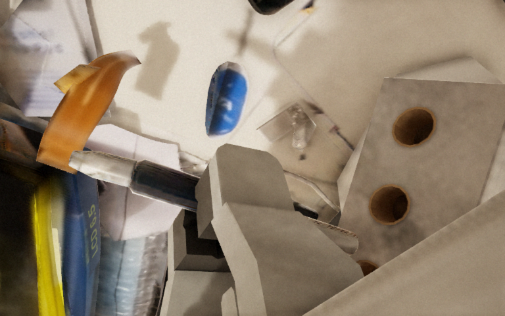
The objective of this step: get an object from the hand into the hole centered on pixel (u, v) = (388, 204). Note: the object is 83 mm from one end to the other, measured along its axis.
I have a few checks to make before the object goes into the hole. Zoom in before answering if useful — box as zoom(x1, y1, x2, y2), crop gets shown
zoom(290, 146, 460, 316)
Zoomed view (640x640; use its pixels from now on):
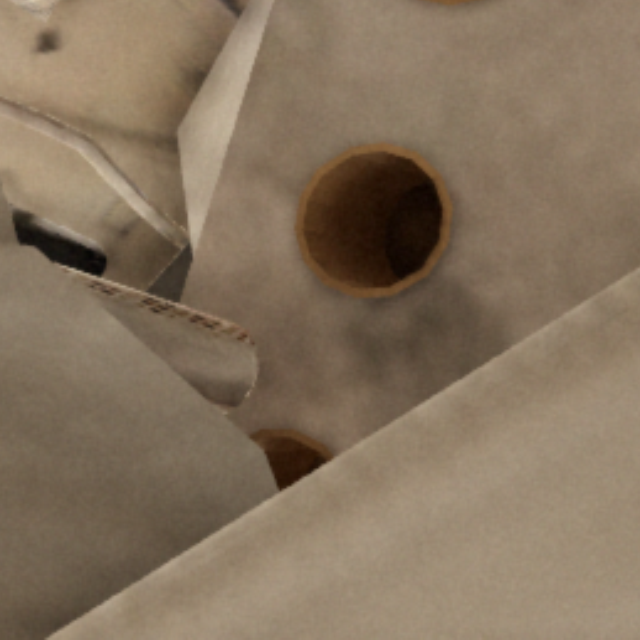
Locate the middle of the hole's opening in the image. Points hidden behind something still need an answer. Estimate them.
[370, 219]
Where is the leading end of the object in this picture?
[236, 372]
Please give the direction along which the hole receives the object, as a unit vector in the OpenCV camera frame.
[0.71, 0.19, 0.68]
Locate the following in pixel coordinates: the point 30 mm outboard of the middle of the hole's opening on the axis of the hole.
[189, 179]
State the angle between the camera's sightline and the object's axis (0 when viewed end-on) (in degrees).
53°
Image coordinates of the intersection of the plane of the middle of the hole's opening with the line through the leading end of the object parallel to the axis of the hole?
[317, 375]
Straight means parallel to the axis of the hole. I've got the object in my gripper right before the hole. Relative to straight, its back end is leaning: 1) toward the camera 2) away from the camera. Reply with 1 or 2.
2
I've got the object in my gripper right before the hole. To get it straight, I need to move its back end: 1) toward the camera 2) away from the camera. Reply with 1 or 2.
1
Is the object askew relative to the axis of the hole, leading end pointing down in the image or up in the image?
down
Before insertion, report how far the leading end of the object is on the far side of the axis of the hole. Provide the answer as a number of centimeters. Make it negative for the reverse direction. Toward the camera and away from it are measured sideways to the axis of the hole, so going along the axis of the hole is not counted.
0.38
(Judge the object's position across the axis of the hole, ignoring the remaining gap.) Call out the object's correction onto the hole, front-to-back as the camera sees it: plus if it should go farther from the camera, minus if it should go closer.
-3.8 mm
